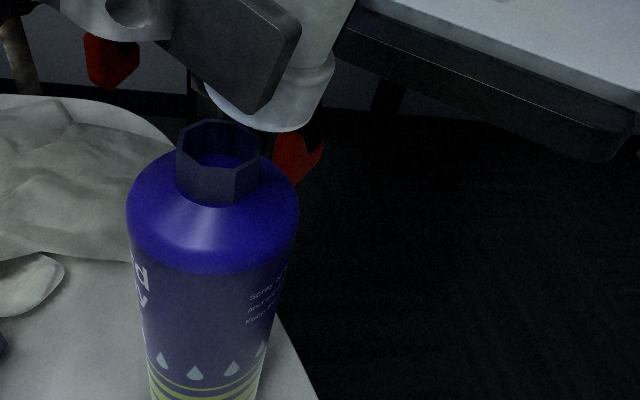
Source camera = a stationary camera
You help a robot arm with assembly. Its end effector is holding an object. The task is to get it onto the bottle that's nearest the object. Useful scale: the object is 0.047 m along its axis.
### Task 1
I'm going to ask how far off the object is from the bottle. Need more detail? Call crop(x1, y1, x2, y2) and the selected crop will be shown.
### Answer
crop(110, 0, 420, 310)
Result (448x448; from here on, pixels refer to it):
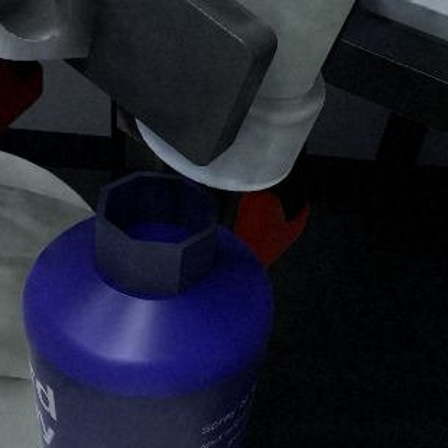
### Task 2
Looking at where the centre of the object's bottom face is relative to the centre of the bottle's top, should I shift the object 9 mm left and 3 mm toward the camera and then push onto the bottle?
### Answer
Not yet. Swing the object's back end 12° left and 7° away from the camera, pivoting on its lower end. Then make that move, and slide it straight on.
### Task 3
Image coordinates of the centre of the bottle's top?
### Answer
[158, 207]
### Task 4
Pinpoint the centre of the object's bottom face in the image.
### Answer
[217, 130]
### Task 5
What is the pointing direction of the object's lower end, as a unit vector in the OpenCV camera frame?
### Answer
[-0.40, 0.57, 0.72]
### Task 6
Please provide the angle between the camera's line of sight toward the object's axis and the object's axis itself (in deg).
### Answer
52
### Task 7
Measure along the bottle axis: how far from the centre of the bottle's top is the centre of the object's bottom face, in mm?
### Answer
16 mm
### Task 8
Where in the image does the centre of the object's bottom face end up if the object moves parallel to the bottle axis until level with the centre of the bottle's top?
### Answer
[208, 202]
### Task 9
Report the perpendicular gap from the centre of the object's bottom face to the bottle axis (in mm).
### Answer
10
